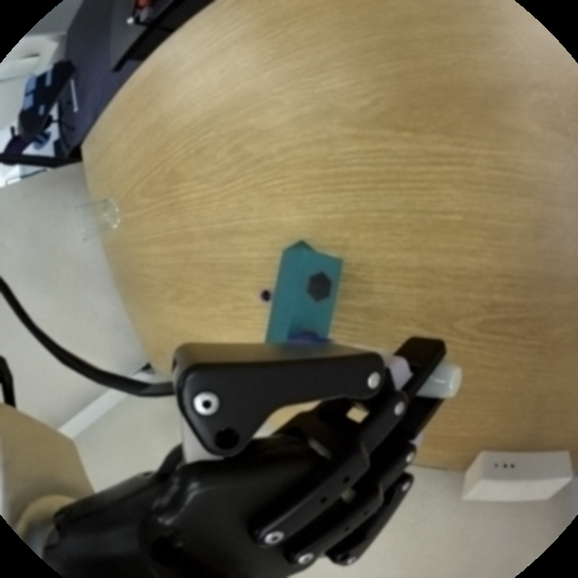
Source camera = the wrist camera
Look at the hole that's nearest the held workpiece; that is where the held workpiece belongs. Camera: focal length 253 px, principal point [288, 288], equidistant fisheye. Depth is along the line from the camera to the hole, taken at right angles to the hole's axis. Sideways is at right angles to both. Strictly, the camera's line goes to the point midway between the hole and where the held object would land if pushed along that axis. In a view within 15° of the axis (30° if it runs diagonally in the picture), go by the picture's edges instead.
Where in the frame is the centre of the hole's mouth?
[307, 345]
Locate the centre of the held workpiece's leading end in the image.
[293, 345]
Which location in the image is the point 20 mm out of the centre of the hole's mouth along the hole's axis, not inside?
[320, 352]
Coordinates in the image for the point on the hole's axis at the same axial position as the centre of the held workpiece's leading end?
[308, 346]
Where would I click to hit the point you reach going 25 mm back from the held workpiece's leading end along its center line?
[312, 350]
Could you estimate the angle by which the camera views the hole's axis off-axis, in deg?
35°
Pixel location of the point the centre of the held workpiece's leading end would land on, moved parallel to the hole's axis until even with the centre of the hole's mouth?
[292, 344]
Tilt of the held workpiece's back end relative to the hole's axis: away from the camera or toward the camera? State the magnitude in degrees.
away, 2°
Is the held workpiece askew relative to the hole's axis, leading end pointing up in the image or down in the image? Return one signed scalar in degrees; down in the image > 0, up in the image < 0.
9
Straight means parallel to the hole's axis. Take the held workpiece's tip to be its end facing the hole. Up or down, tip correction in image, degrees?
Up 9°
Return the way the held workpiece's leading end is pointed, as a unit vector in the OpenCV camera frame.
[-0.54, 0.04, 0.84]
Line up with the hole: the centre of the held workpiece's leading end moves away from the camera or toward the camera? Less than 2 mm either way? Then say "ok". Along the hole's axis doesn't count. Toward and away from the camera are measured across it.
away
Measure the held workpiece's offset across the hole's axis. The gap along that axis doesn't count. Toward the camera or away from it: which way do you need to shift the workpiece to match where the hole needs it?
Away
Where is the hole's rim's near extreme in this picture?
[296, 339]
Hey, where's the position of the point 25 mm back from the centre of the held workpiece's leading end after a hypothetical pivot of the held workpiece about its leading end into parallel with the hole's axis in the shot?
[309, 355]
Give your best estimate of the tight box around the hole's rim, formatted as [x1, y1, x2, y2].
[294, 331, 320, 359]
